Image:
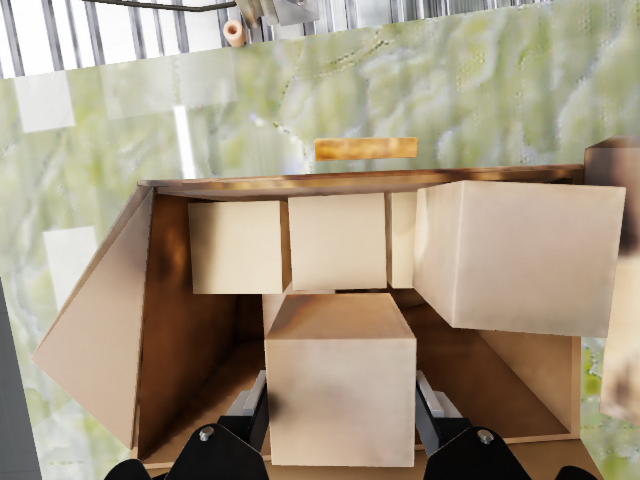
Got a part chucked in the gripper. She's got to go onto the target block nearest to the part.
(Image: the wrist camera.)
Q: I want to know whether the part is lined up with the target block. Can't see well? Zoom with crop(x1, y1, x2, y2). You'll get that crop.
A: crop(230, 220, 470, 460)
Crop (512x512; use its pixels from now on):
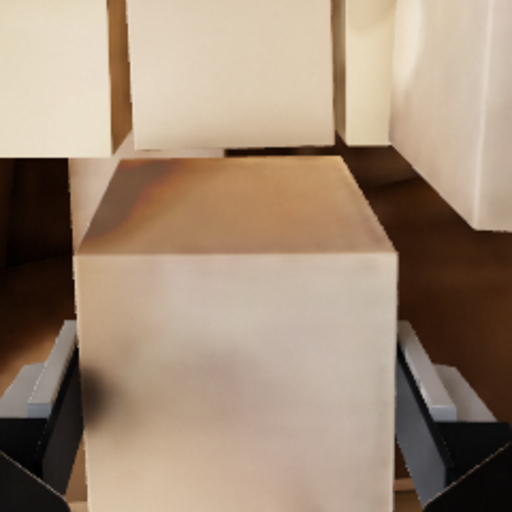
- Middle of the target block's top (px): [147, 199]
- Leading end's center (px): [231, 255]
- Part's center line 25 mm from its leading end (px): [233, 306]
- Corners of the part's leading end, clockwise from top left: [119, 158], [341, 154], [340, 349], [128, 349]
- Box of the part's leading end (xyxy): [119, 154, 341, 349]
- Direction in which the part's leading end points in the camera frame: [0.04, -0.15, 0.99]
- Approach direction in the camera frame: [0.06, -0.09, 0.99]
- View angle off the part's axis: 28°
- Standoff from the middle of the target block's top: 50.4 mm
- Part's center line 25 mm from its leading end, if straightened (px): [231, 300]
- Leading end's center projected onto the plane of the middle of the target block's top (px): [231, 195]
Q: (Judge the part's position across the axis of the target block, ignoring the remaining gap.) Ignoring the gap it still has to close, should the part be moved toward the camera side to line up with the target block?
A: No
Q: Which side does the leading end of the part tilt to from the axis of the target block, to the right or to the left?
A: Left
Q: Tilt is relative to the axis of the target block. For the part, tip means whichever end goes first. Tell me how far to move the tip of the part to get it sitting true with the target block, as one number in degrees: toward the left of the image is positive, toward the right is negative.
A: -2°
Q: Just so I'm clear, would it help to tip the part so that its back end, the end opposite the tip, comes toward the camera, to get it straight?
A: Yes
